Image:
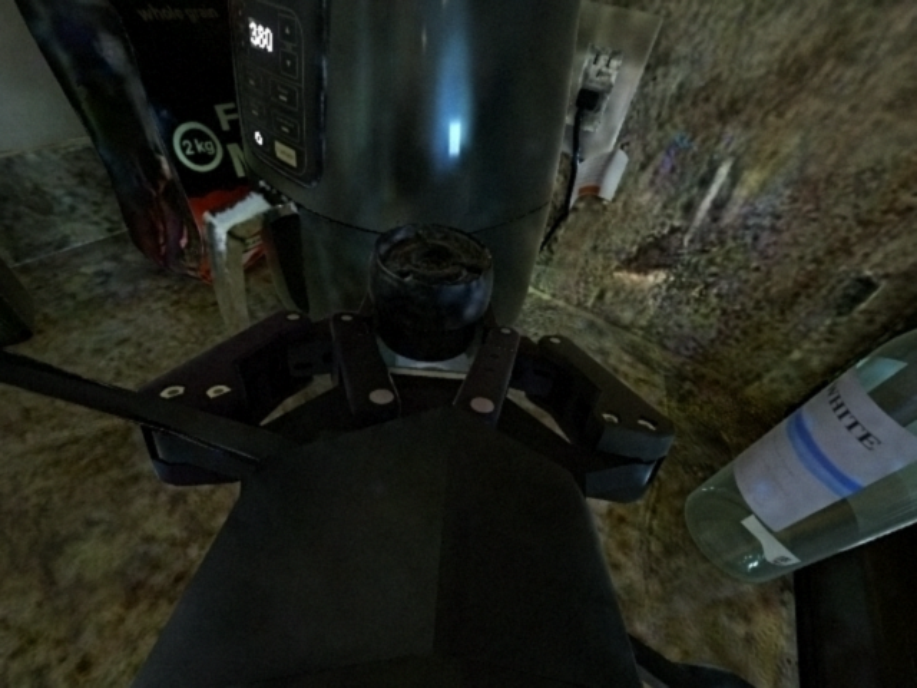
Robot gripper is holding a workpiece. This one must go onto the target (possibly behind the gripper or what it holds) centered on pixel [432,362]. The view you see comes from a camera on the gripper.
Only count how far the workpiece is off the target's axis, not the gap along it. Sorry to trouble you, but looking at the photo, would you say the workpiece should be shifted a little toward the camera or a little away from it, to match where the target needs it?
away
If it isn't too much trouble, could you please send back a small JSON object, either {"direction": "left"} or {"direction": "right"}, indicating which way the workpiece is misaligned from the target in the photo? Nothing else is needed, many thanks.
{"direction": "left"}
